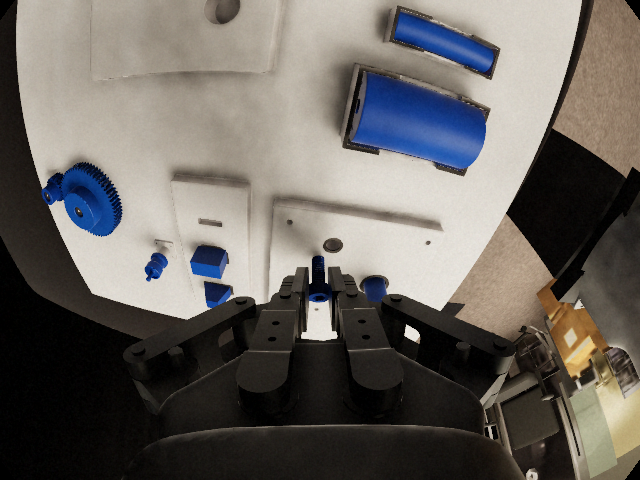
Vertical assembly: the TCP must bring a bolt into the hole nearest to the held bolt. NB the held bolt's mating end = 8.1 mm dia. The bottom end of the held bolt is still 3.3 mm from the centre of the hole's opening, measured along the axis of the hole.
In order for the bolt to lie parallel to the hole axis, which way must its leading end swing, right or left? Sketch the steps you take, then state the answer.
Leading end at [318, 258]
20 mm back along its center line: [318, 285]
If it were straight, that would be at [317, 281]
The difference has a component of 1.1 px right
At about 1.69 px/mm, that's 1.1 / 1.69 = 0.7 mm
Its tail end leans asin(0.7 / 20) = 2° that way, so its leading end points left
Answer: right
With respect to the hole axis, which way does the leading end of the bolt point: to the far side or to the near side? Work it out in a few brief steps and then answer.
Leading end at [318, 258]
20 mm back along its center line: [318, 285]
If it were straight, that would be at [317, 281]
The difference has a component of 4.4 px to the far side
At about 1.11 px/mm, that's 4.4 / 1.11 = 4.0 mm
Its tail end leans asin(4.0 / 20) = 12° that way, so its leading end points to the near side
Answer: near side
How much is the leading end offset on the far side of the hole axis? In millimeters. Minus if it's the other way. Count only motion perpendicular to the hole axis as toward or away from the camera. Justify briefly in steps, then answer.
Leading end at [318, 258], hole at [333, 245]
Gap along the axis ≈ 3.3 mm
Pushed straight in, it lands at [318, 255]
Its miss has a component of 9.4 px to the far side
Scale that way ≈ 1.17 px/mm
Offset = 9.4 / 1.17 = 8.0 mm
Answer: 8.0
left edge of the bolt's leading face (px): [311, 258]
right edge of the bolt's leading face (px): [324, 258]
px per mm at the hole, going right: 1.6
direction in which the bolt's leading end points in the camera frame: [-0.02, -0.78, 0.63]
